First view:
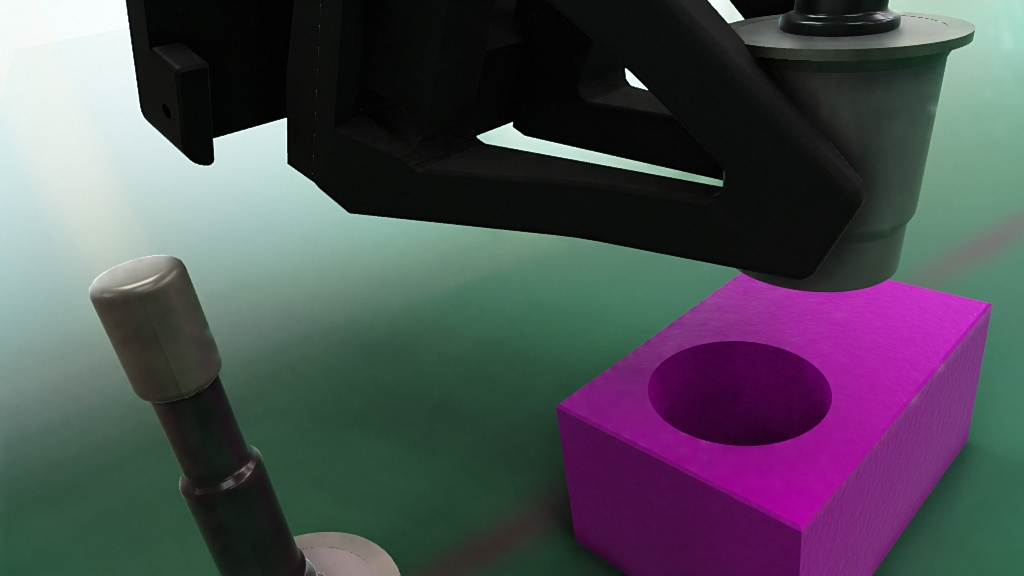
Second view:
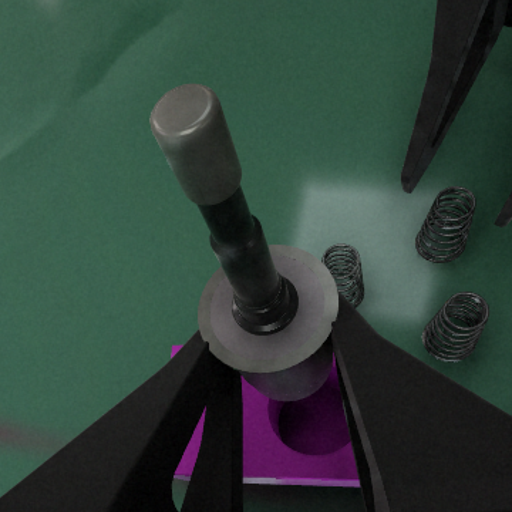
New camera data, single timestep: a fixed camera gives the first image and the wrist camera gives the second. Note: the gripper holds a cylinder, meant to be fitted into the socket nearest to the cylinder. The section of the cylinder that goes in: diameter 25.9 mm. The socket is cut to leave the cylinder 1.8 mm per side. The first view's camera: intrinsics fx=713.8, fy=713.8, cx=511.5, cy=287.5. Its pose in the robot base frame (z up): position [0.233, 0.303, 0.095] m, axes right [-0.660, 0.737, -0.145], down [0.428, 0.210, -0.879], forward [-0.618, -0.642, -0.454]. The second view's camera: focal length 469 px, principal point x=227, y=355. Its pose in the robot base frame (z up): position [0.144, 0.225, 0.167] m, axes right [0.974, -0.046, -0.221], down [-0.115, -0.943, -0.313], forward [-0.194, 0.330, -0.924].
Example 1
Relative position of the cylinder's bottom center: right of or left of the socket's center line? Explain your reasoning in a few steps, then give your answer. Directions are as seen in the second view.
Bottom at x=288, y=359, socket at x=314, y=407
Gap along the axis ≈ 24.7 mm
Pushed straight in, it lands at x=295, y=382
Its miss has a component of 17.2 px left
Scale that way ≈ 3.15 px/mm
Offset = 17.2 / 3.15 = 5.5 mm
Answer: Left

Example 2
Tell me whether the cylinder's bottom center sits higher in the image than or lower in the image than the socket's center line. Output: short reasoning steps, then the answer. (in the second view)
Bottom at x=288, y=359, socket at x=314, y=407
Gap along the axis ≈ 24.7 mm
Pushed straight in, it lands at x=295, y=382
Its miss has a component of 26.5 px up in the image
Scale that way ≈ 3.04 px/mm
Offset = 26.5 / 3.04 = 8.7 mm
Answer: Higher

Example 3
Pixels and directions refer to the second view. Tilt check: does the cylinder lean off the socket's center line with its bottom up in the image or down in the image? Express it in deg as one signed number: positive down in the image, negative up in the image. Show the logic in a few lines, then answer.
Bottom at x=288, y=359
50 mm back along its center line: x=246, y=261
If it were straight, that would be at x=259, y=273
The difference has a component of 13.6 px up in the image
At about 4.94 px/mm, that's 13.6 / 4.94 = 2.8 mm
Its top leans asin(2.8 / 50) = 3° that way, so its bottom points down in the image
Answer: +3

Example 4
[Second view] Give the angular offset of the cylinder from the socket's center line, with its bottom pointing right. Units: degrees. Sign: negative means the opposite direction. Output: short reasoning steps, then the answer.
Bottom at x=288, y=359
50 mm back along its center line: x=246, y=261
If it were straight, that would be at x=259, y=273
The difference has a component of 12.7 px left
At about 5.53 px/mm, that's 12.7 / 5.53 = 2.3 mm
Its top leans asin(2.3 / 50) = 3° that way, so its bottom points right
Answer: +3

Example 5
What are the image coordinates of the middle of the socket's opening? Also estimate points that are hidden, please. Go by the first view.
x=736, y=387

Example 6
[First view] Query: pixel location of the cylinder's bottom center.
x=807, y=255

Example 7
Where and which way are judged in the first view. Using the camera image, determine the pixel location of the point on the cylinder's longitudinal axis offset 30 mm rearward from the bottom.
x=834, y=48

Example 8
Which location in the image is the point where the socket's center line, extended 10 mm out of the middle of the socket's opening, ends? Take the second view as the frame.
x=312, y=400

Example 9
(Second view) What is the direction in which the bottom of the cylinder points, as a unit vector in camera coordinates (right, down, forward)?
[0.26, 0.36, 0.89]

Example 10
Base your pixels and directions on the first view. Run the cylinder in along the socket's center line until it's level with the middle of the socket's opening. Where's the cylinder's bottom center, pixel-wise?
x=801, y=388
